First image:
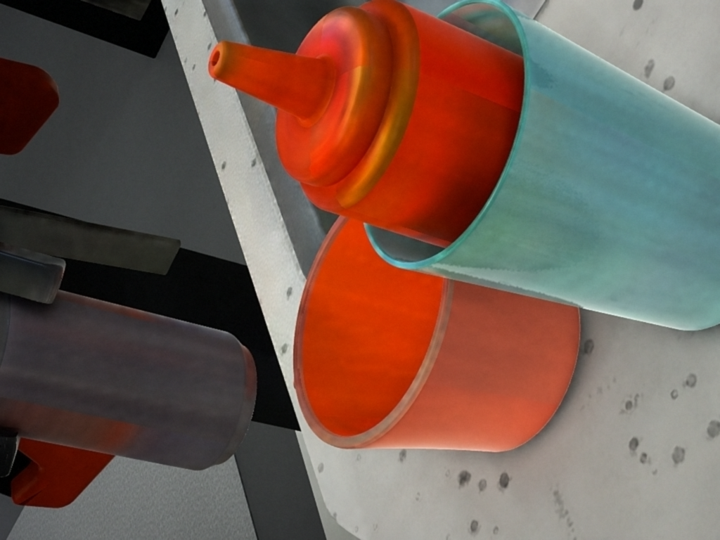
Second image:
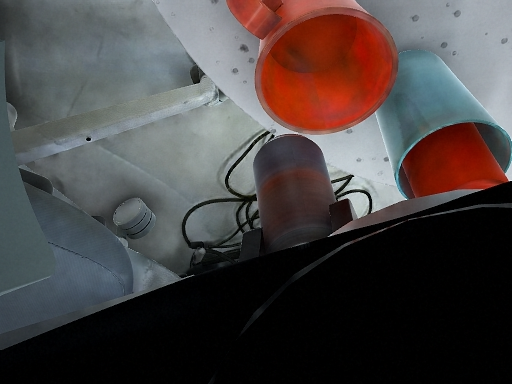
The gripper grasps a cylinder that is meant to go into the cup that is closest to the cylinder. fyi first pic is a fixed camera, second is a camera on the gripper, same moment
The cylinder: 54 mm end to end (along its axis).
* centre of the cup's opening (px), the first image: [364, 309]
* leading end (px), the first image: [226, 404]
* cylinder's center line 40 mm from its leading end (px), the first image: [32, 361]
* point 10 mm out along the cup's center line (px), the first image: [324, 298]
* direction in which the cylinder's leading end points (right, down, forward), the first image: [0.83, 0.24, 0.50]
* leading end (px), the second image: [287, 158]
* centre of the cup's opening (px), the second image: [327, 77]
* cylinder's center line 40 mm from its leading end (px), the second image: [303, 234]
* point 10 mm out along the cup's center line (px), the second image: [331, 90]
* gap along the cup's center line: 28.5 mm
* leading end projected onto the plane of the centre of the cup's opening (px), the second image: [277, 115]
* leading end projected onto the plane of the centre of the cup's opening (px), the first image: [348, 432]
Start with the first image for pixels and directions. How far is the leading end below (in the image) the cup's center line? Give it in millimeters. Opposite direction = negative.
+25.4
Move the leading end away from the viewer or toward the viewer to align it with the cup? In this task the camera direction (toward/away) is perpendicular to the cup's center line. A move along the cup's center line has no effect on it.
away
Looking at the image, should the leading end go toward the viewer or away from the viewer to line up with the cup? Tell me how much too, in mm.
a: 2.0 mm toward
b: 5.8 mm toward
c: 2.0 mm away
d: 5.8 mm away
d
